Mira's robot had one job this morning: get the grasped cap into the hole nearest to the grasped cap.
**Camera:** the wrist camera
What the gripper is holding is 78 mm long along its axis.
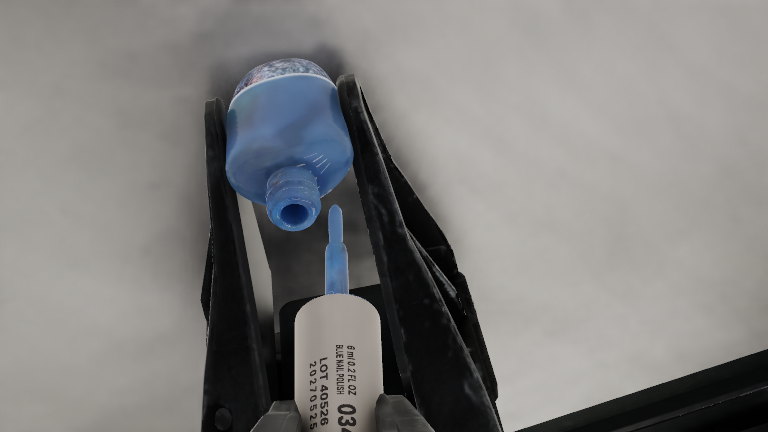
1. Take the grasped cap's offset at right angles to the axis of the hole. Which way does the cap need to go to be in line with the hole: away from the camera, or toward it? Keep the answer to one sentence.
It needs to go away from the camera.

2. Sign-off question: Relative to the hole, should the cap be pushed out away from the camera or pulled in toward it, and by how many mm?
Out away from the camera, 2 mm

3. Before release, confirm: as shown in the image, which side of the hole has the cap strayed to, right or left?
Right

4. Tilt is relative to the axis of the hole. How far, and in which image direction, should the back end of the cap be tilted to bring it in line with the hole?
5.3° to the right

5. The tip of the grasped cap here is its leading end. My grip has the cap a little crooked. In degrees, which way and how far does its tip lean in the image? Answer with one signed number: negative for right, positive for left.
-5.3°

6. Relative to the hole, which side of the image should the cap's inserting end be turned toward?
Left
